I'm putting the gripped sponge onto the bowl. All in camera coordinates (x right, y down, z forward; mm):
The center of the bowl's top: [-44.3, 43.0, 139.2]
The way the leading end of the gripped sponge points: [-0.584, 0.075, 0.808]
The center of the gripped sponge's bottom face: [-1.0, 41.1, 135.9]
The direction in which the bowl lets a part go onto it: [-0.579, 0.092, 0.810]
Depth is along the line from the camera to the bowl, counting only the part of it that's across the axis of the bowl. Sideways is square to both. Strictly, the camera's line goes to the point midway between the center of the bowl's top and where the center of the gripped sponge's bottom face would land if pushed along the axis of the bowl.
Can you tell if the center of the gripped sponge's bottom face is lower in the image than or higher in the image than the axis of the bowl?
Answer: higher
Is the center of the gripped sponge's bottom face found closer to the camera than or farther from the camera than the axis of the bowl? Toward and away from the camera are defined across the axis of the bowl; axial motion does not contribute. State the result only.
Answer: farther
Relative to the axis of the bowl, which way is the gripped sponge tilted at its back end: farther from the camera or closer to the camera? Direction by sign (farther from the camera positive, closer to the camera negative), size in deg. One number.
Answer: 1
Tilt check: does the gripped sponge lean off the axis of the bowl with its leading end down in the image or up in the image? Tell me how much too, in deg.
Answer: 1° up
